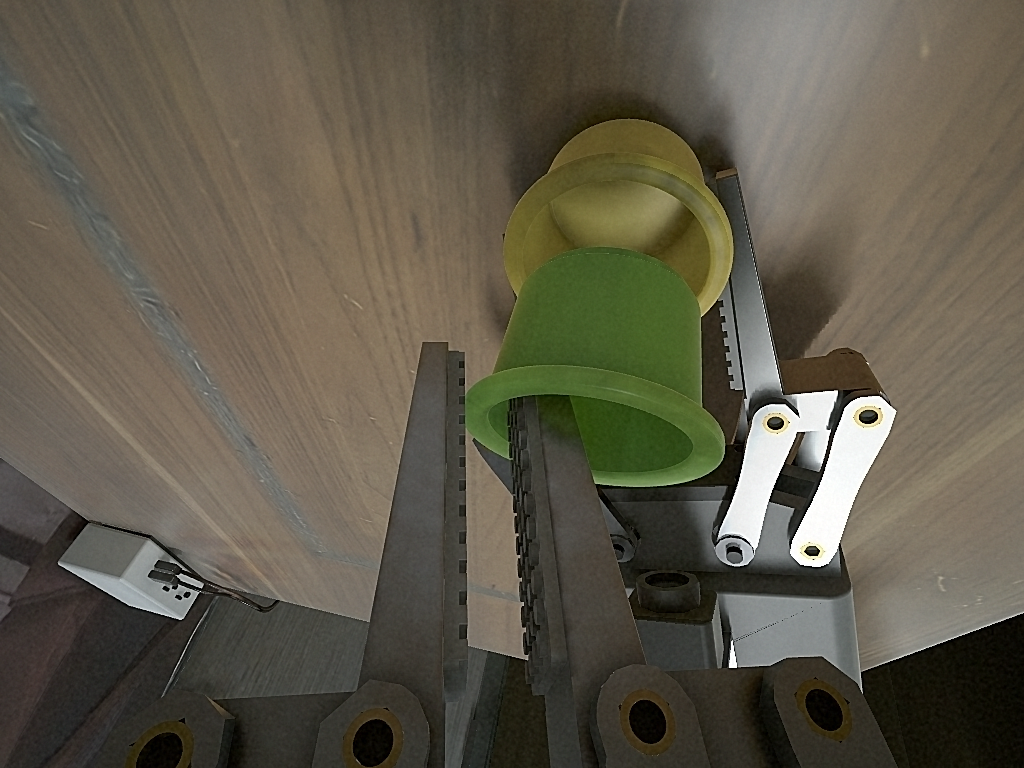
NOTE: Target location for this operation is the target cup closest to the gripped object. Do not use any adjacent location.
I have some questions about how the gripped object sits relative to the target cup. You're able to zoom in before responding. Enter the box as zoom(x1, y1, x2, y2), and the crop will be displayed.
zoom(330, 10, 860, 540)
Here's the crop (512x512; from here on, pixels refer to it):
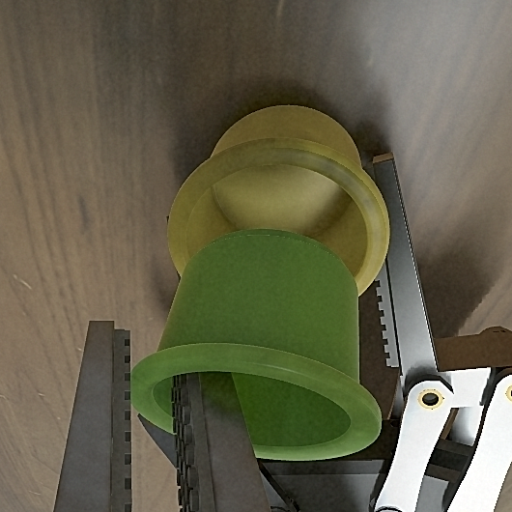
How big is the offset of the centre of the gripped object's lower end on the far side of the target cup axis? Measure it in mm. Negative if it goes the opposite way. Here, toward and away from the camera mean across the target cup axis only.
-2
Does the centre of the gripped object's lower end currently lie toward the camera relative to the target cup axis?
yes
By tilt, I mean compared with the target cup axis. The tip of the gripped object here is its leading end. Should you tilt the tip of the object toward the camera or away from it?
away
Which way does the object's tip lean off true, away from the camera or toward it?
Toward
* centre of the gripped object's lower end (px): [268, 282]
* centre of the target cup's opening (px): [272, 250]
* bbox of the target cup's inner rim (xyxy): [184, 165, 367, 314]
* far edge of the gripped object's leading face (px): [262, 323]
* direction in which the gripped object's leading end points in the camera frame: [0.21, -0.88, 0.44]
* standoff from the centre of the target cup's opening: 15 mm
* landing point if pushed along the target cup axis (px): [273, 243]
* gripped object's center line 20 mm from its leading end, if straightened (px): [259, 346]
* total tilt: 13°
